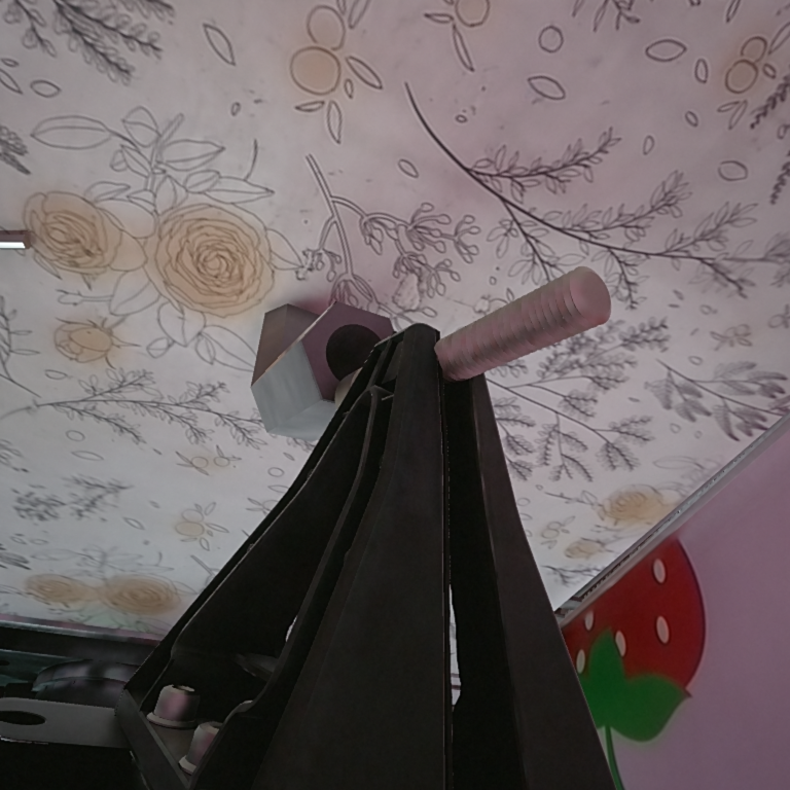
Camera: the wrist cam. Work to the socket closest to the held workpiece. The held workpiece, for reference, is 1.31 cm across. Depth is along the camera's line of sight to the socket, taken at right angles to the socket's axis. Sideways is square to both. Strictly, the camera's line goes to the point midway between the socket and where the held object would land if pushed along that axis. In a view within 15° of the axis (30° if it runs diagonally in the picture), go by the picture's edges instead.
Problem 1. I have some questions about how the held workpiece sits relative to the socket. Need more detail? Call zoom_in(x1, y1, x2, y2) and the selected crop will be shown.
zoom_in(260, 270, 550, 560)
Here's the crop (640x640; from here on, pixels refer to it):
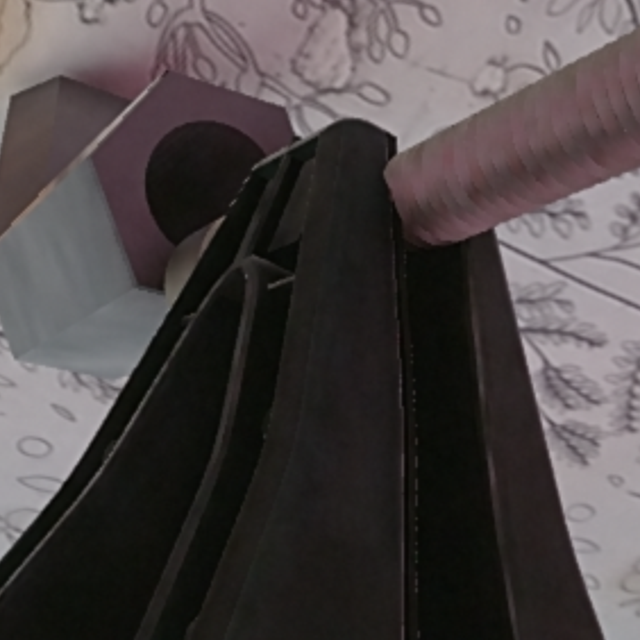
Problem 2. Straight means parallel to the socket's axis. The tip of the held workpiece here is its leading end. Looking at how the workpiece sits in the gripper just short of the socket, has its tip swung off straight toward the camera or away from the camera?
Its tip has swung 6° toward the camera.
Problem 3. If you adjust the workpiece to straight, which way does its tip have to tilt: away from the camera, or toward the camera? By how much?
Away from the camera, 6 degrees
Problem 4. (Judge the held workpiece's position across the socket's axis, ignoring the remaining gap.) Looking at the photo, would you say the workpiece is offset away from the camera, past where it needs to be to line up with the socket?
No
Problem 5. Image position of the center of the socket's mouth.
[215, 191]
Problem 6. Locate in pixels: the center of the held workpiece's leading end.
[220, 293]
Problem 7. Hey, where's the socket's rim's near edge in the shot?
[156, 224]
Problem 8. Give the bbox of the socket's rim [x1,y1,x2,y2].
[144, 120, 281, 263]
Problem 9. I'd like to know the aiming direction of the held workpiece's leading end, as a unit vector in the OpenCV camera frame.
[-0.54, 0.24, 0.81]
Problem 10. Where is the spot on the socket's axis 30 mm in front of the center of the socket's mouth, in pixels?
[362, 91]
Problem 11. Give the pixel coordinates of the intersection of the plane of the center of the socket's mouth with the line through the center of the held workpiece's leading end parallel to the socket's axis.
[215, 295]
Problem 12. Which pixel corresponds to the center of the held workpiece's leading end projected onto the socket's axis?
[219, 188]
